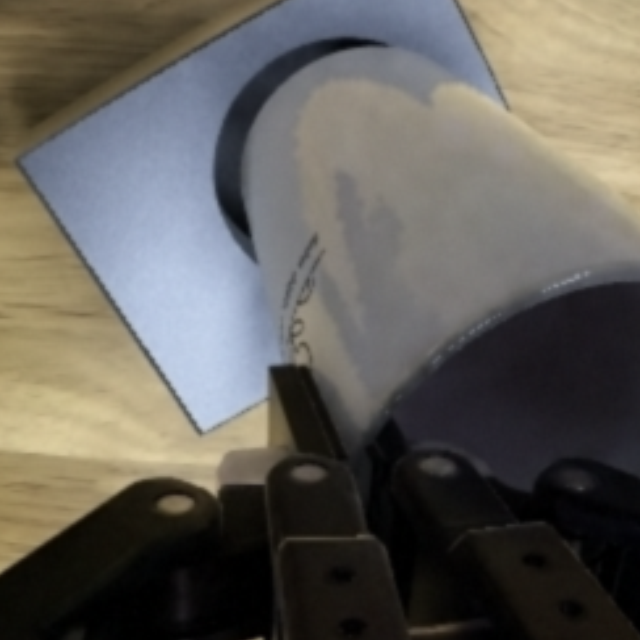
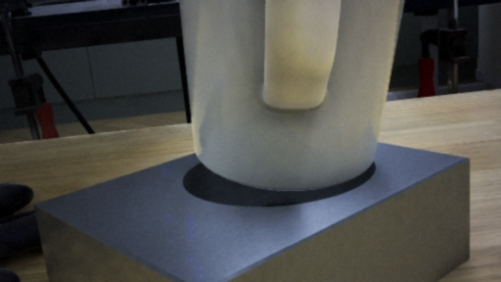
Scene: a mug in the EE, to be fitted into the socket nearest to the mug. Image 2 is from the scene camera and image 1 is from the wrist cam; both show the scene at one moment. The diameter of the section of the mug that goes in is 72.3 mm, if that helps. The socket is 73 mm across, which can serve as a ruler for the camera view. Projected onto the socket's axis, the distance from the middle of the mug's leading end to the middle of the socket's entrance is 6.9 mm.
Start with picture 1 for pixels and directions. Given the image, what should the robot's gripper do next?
Swing the mug's rear end 4 degrees left and 11 degrees toward the top of the picture, pivoting on its leading end. Move the mug 4 mm left and 3 mm toward the bottom of the picture. Then slide it straight in.

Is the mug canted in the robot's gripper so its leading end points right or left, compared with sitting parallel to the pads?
Left
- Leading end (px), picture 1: (364, 165)
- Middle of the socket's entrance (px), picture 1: (345, 169)
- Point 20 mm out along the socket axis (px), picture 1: (361, 187)
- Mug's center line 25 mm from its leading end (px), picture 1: (392, 206)
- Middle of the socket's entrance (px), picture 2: (278, 170)
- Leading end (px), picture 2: (284, 149)
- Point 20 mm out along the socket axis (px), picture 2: (273, 119)
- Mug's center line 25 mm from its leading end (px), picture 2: (286, 88)
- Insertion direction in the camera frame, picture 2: [0.09, 0.96, 0.27]
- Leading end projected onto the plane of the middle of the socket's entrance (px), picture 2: (285, 166)
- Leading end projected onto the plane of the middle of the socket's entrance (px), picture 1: (358, 159)

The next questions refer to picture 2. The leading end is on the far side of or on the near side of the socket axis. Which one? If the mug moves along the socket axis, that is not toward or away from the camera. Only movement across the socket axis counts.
Far side

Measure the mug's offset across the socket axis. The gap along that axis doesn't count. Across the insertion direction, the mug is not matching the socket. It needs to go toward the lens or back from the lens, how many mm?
Toward the lens, 4 mm.

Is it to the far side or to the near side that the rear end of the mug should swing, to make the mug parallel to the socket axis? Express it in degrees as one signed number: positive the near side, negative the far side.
-10

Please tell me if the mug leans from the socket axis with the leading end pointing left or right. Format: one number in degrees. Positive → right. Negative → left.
-6
